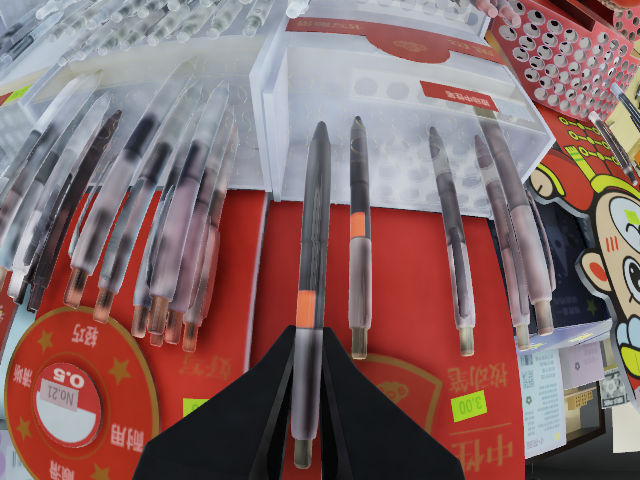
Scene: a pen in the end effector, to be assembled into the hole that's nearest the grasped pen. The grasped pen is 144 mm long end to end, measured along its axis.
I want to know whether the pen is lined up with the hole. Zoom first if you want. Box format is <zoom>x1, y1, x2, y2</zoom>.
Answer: <zoom>250, 90, 360, 200</zoom>
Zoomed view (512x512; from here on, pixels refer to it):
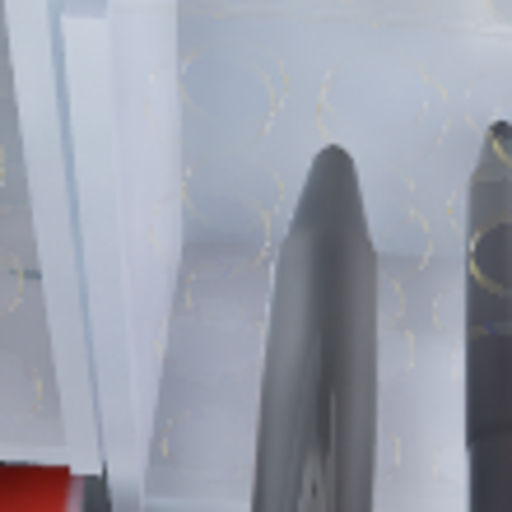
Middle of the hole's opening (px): (383, 118)
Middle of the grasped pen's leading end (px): (333, 151)
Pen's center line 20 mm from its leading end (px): (323, 320)
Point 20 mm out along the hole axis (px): (379, 249)
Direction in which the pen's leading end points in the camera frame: [0.05, -0.96, 0.29]
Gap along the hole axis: 2.1 mm
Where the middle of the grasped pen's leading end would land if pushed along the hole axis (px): (334, 139)

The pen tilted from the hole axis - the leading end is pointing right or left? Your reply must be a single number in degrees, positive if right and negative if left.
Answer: +0.2

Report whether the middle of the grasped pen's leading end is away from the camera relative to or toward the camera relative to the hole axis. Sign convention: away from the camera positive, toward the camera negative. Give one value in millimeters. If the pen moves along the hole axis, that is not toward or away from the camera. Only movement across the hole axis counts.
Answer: +2.9

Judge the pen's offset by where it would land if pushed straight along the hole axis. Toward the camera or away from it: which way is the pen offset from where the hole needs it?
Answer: Away

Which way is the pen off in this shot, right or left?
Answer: It's off to the left.

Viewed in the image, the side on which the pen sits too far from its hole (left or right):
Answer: Left

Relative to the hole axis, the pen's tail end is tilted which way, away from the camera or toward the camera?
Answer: Away

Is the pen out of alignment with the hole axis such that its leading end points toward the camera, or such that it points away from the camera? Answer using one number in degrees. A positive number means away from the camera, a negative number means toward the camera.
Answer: -13.9
